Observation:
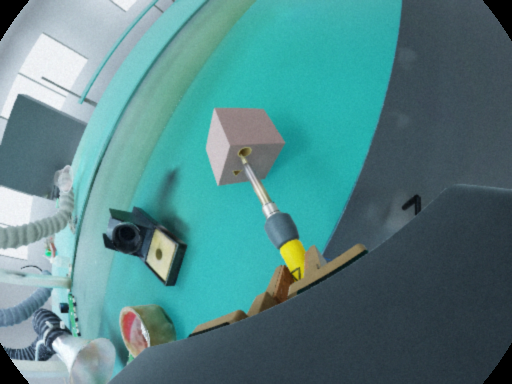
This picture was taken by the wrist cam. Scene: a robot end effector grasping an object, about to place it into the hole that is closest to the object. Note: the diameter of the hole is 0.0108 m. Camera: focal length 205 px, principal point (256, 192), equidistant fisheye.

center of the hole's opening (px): (244, 152)
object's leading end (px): (240, 154)
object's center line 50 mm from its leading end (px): (264, 198)
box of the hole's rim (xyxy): [238, 147, 250, 156]
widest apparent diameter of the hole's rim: 13 px
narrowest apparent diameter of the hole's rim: 7 px
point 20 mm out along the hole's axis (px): (253, 170)
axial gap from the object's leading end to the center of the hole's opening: 1.1 mm
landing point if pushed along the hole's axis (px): (240, 153)
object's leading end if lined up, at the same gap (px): (245, 153)
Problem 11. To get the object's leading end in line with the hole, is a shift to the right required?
yes
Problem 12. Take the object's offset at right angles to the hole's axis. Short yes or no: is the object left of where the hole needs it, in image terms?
Yes
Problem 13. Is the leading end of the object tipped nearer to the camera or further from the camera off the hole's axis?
further
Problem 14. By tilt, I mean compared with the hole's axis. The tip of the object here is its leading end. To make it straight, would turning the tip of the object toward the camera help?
Yes
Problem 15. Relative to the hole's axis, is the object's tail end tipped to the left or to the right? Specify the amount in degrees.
right, 3°
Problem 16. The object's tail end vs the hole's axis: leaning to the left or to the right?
right
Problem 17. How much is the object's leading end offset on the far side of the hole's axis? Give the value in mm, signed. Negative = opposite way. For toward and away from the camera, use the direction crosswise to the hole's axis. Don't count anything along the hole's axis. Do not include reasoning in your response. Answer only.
-1.4
